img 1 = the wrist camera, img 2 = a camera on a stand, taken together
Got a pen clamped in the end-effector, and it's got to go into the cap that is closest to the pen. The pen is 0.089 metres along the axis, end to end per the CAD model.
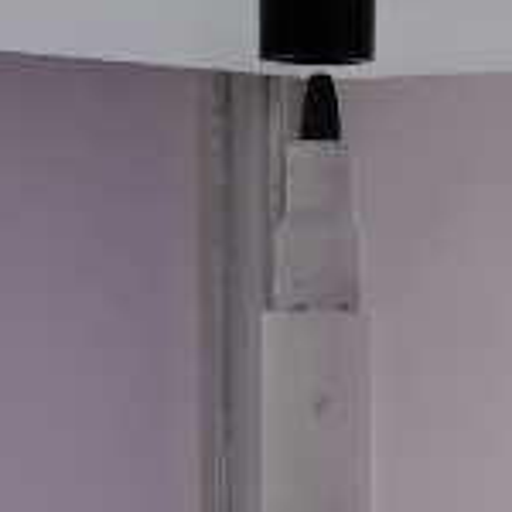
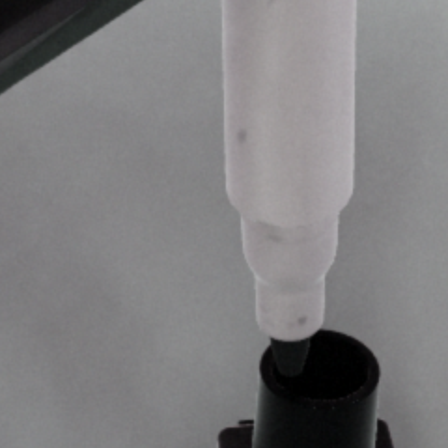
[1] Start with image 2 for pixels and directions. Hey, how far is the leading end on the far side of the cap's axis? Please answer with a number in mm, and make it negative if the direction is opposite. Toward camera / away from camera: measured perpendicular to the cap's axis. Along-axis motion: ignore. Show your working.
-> Image 2: leading end at (290, 370), cap at (319, 367)
Image 1: leading end at (320, 73), cap at (316, 61)
Let g be the gap along the axis, d the offset away from image 2's camera, and s the offset to the right in image 2
s ≈ -2.2 mm
In image 2 it looks -0.4 mm out along the axis: 0.76 g + 0.65 d = -0.4
In image 1 it looks 0.9 mm out along the axis: 1.0 g + 0.05 d + 0.05 s = 0.9
Solving: g = 1.1 mm, d = -1.9 mm
=> -1.9

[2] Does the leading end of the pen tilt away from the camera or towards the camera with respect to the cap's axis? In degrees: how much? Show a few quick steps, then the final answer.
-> If it were straight, the pen would be seen about 49° from end-on
It's seen about 46° from end-on
Its rear end leans 49 - 46 = 3° towards the camera, so its leading end points away from the camera
=> Away, 3 deg

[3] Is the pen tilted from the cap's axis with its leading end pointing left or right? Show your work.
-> Leading end at (290, 370)
30 mm back along its center line: (289, 56)
If it were straight, that would be at (314, 41)
The difference has a component of 23.9 px left
At about 14.39 px/mm, that's 23.9 / 14.39 = 1.7 mm
Its rear end leans asin(1.7 / 30) = 3° that way, so its leading end points right
=> Right
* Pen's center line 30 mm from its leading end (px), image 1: (318, 460)
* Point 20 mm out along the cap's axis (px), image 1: (315, 316)
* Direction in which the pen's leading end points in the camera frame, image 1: [0.01, -0.99, -0.16]
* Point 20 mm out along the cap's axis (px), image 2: (336, 155)
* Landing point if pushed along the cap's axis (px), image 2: (289, 382)
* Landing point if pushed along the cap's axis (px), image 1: (320, 58)
